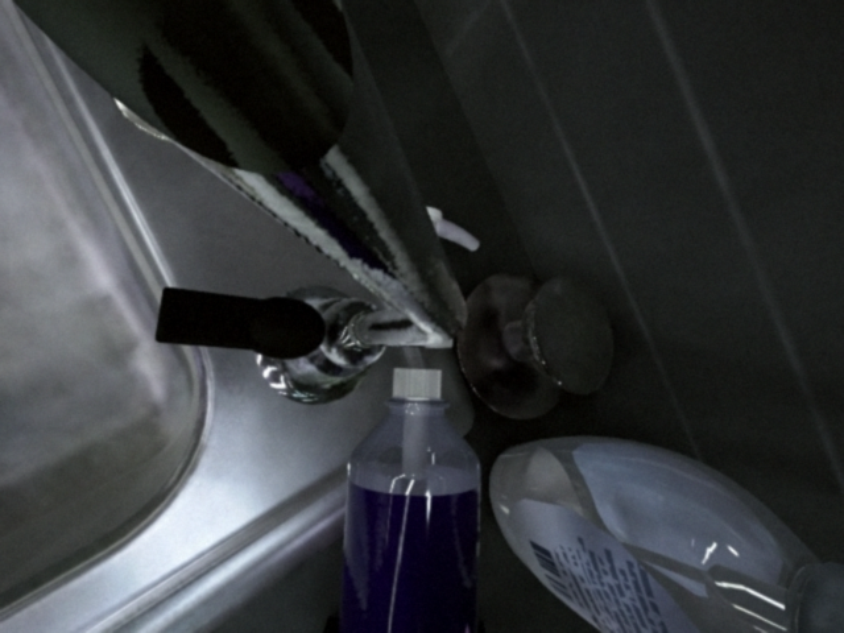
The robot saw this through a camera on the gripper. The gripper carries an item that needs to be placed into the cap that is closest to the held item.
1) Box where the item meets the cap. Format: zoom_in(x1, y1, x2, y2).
zoom_in(270, 250, 550, 530)
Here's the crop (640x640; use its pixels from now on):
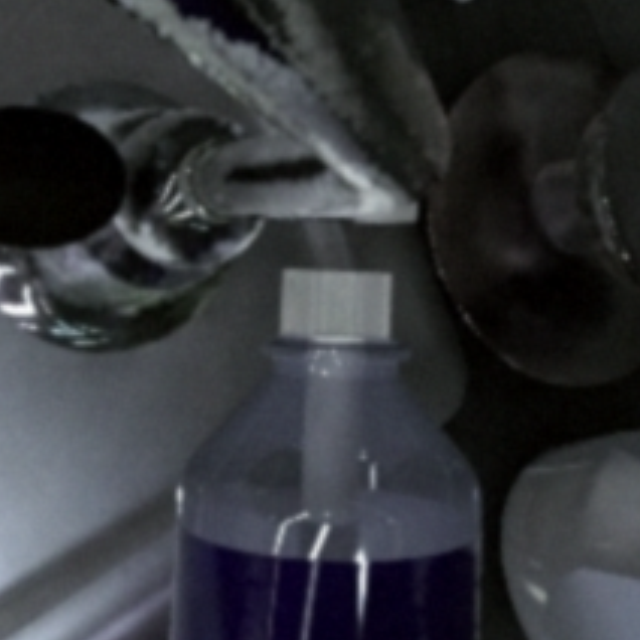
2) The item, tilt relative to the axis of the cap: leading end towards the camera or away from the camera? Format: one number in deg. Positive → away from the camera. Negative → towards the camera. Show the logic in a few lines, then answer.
If it were straight, the item would be seen about 91° from end-on
It's seen about 90° from end-on
Its rear end leans 91 - 90 = 1° towards the camera, so its leading end points away from the camera
=> +1
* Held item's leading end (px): [339, 271]
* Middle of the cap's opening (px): [340, 219]
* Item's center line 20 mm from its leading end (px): [333, 397]
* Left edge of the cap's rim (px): [277, 216]
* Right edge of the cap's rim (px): [403, 221]
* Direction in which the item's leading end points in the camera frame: [0.04, -0.99, 0.12]
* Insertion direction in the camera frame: [0.04, -0.99, 0.10]
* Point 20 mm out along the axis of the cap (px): [335, 346]
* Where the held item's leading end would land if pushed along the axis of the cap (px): [341, 219]
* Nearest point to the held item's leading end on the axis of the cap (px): [338, 271]
